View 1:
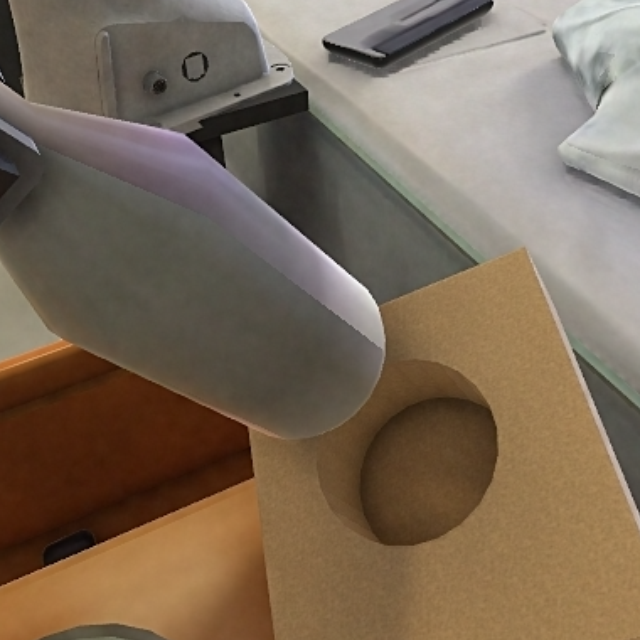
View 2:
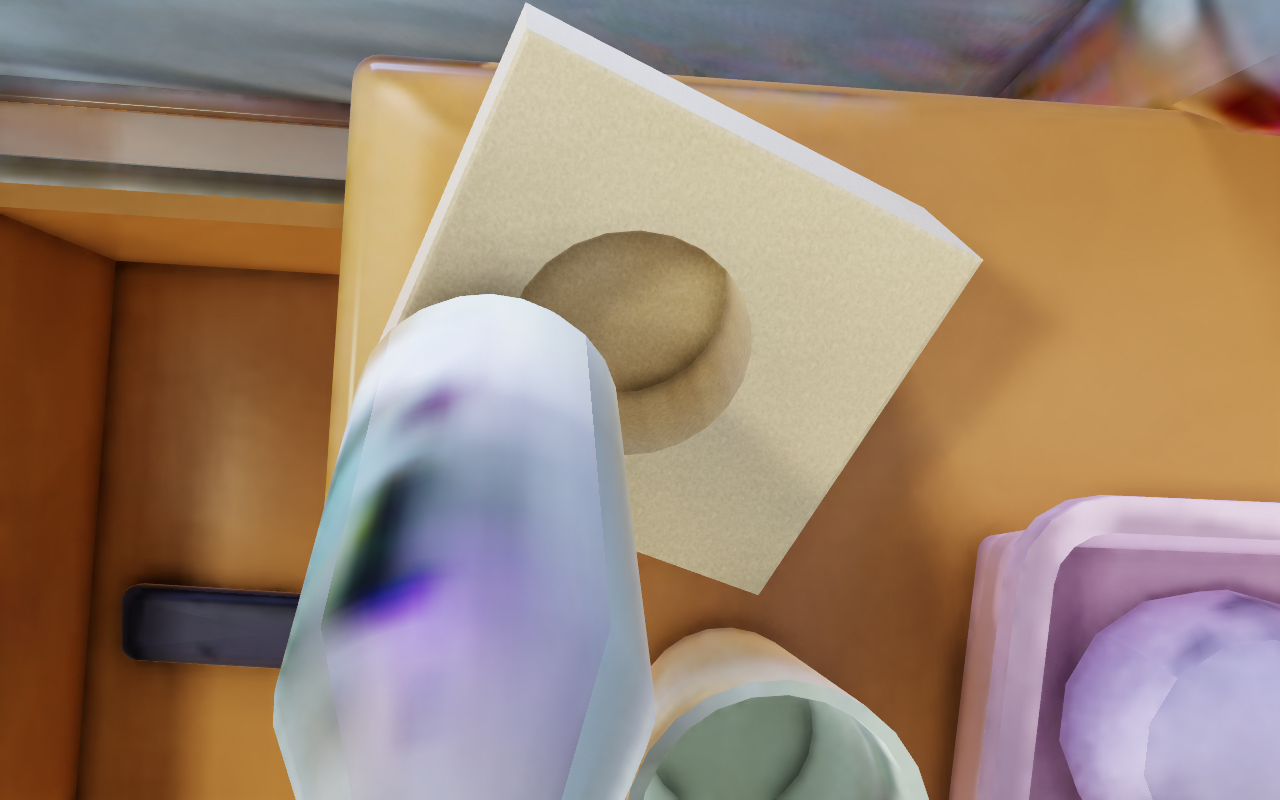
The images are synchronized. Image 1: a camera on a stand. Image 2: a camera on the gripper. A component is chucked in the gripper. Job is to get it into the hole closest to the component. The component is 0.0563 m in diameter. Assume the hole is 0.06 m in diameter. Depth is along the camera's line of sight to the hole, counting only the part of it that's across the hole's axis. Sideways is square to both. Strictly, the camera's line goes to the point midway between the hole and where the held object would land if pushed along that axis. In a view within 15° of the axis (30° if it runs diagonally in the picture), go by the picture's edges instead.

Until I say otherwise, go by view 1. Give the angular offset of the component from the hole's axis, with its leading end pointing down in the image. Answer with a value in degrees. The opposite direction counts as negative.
-5
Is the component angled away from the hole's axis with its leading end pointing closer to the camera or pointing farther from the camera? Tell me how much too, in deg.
1 deg closer
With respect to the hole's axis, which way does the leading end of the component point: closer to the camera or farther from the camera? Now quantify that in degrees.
1 deg closer
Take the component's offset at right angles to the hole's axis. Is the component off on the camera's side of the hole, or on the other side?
the other side
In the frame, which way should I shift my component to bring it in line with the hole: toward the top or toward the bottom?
bottom
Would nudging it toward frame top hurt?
Yes
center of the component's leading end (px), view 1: (315, 359)
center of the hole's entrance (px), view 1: (402, 447)
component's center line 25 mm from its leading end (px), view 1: (272, 332)
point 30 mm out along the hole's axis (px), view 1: (364, 416)
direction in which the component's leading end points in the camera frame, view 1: [0.55, 0.39, 0.74]
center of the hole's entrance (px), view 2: (630, 349)
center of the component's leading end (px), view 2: (489, 394)
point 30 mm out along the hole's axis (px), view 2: (643, 406)
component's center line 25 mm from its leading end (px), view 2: (485, 459)
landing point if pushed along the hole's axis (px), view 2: (492, 356)
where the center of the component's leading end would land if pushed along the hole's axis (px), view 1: (340, 382)
